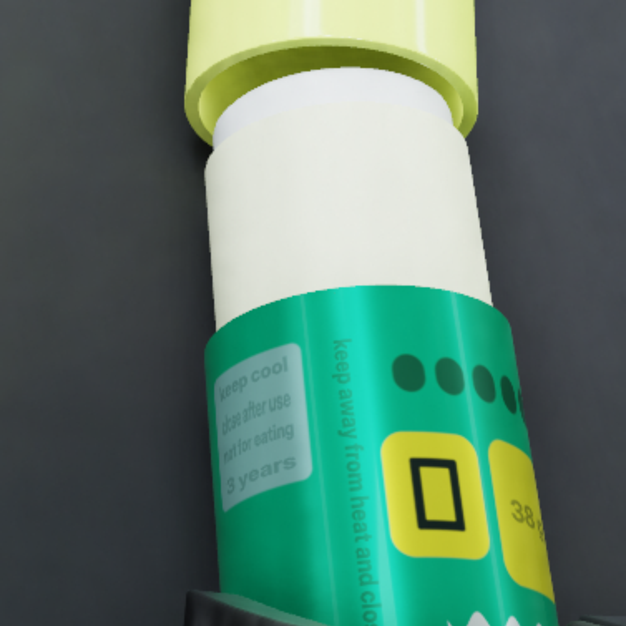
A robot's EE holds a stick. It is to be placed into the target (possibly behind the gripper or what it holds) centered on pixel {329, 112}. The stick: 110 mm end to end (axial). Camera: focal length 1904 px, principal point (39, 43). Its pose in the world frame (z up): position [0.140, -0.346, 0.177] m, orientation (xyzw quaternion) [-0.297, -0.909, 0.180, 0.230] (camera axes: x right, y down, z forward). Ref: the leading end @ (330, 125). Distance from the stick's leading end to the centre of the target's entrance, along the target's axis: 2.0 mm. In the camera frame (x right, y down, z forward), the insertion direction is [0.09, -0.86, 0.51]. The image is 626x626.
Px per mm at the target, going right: 9.6
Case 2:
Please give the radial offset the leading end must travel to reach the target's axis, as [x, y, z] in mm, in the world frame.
[-0.2, 0.2, -0.9]
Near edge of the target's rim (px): (330, 45)
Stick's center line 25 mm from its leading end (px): (356, 347)
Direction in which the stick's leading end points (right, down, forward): [-0.02, -0.85, 0.53]
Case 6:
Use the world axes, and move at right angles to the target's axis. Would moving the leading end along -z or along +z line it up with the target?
-z
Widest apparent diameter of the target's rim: 264 px
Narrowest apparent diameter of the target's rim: 127 px
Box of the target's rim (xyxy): [199, 45, 462, 172]
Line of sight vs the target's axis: 61°
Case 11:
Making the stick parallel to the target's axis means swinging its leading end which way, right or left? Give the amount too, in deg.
6° right
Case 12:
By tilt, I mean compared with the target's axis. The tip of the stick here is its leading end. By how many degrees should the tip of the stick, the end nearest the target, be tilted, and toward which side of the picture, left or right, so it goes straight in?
6° to the right
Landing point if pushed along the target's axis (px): (330, 108)
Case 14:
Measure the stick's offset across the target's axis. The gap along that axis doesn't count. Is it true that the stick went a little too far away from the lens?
No
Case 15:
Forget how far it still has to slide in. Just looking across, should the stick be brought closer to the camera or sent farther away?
farther away
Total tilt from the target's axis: 6°
